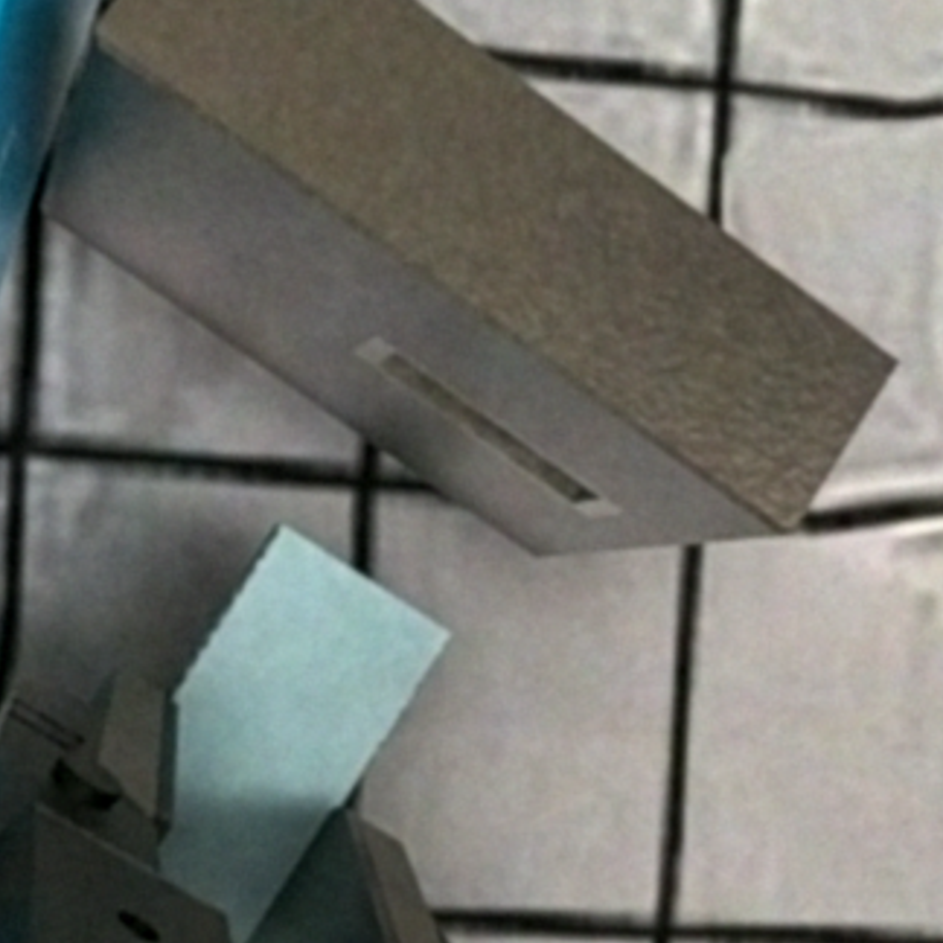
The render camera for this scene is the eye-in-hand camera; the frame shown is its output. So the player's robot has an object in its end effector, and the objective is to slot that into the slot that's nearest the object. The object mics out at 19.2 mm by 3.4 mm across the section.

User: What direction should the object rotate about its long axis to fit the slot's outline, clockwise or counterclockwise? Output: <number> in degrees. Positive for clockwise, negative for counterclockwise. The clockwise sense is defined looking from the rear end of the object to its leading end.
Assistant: -1
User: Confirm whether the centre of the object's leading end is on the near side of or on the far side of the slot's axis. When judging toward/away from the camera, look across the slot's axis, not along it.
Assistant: far side
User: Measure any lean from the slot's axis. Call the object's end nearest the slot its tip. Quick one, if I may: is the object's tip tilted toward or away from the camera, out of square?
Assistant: Toward
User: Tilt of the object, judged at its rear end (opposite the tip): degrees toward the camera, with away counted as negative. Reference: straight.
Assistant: -6°
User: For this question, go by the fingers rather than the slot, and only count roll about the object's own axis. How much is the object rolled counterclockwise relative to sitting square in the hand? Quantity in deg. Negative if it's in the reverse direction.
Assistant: -2
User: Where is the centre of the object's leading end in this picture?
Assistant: [364, 578]
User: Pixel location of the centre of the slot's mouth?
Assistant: [486, 430]
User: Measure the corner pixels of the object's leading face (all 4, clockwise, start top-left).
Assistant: [276, 522], [282, 524], [452, 634], [443, 630]
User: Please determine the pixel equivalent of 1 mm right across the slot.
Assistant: 11.0
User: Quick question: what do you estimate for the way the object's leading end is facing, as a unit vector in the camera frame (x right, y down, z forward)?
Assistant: [0.53, -0.84, -0.04]
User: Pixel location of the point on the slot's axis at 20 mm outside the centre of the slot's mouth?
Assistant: [369, 614]
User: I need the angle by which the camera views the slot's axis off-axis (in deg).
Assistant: 75 deg
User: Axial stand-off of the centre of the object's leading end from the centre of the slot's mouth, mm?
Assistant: 16.6 mm
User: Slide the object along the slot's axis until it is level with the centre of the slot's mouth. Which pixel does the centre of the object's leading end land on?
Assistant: [458, 431]
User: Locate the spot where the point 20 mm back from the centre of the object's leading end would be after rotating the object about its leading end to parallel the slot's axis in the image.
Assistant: [248, 758]
